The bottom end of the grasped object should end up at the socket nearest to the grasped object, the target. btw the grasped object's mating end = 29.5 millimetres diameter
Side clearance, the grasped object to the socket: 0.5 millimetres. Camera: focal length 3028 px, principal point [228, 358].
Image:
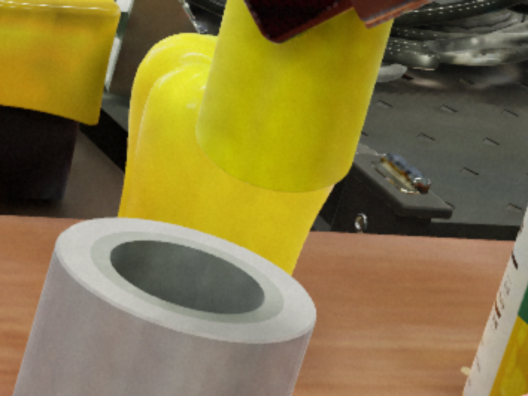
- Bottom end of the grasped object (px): [273, 144]
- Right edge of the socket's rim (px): [264, 300]
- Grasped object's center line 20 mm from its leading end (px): [297, 54]
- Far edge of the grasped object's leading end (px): [285, 101]
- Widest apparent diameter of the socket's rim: 161 px
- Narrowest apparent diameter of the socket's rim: 59 px
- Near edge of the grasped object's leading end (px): [261, 189]
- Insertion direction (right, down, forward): [-0.28, 0.88, 0.39]
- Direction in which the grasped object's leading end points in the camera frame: [-0.20, 0.76, 0.62]
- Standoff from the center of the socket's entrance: 32.5 mm
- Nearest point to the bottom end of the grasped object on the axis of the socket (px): [235, 119]
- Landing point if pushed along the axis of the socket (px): [224, 302]
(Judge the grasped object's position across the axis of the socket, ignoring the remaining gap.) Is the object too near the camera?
Yes
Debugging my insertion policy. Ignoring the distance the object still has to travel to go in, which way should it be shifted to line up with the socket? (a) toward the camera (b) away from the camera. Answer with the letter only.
b
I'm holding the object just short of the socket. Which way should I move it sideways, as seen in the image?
Left.
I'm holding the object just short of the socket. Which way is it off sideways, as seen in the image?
Right.
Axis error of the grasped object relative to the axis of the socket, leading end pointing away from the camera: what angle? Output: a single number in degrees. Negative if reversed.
15
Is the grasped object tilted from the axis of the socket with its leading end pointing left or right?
Right
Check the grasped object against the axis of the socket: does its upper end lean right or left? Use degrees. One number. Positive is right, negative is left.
-2
